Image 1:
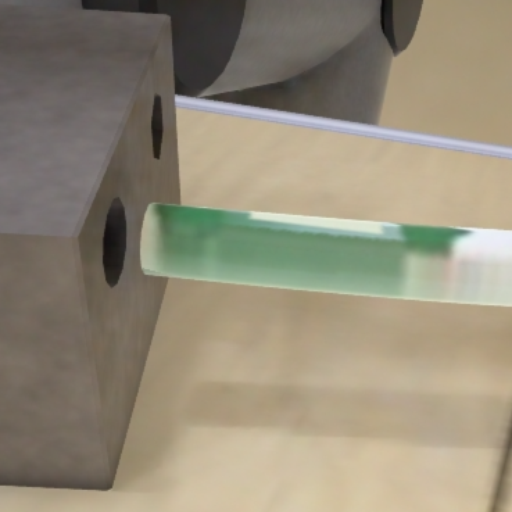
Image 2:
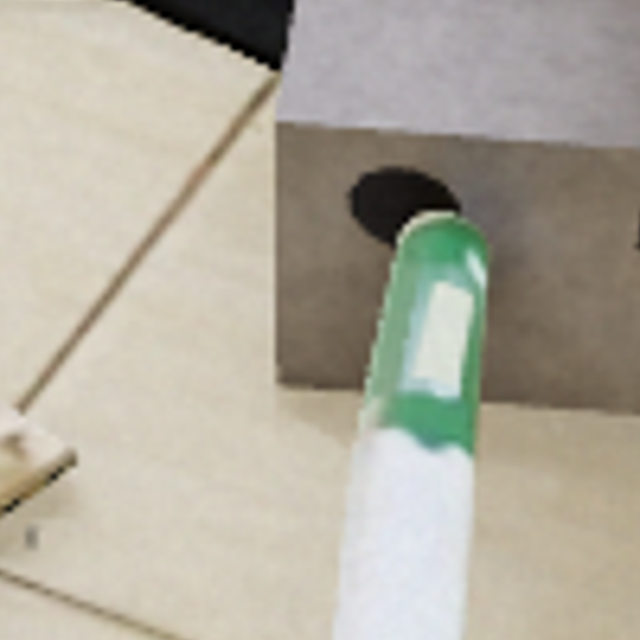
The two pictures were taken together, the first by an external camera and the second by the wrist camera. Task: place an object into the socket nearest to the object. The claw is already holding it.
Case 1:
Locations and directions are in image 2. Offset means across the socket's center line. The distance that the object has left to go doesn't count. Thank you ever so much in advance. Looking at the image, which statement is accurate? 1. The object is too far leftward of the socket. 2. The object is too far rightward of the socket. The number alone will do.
2
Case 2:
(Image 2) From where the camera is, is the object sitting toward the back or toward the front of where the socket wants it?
back
